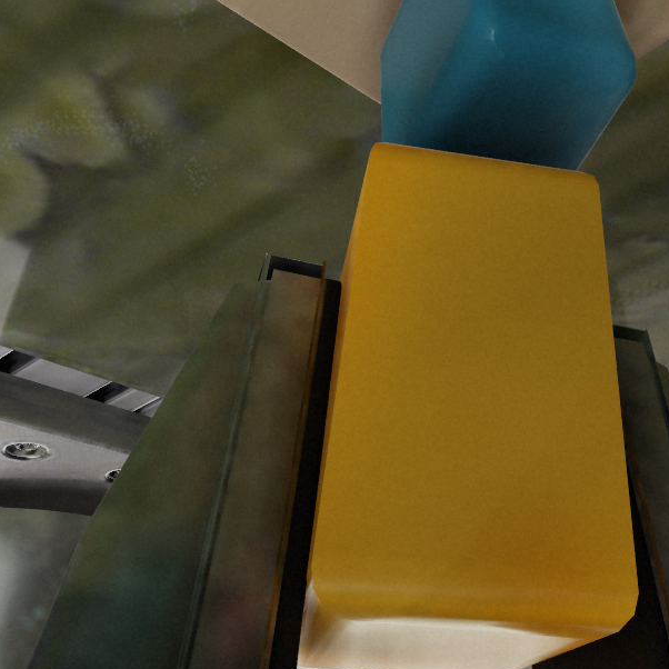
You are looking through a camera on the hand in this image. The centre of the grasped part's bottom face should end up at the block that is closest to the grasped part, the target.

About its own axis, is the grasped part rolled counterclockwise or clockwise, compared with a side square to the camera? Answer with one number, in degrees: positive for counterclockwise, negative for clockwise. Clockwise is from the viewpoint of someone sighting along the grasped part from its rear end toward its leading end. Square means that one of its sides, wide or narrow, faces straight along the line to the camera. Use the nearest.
-8
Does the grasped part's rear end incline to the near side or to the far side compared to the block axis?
far side
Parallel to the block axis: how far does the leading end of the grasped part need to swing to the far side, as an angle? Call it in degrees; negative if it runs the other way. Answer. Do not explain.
3
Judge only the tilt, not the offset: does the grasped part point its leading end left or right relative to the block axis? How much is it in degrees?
8° right
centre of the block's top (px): x=515, y=147
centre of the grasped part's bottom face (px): x=446, y=243
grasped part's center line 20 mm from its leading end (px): x=433, y=472
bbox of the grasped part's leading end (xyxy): [335, 130, 595, 324]
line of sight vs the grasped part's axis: 61°
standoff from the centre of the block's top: 1.09 cm
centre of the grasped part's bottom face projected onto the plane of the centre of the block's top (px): x=437, y=155
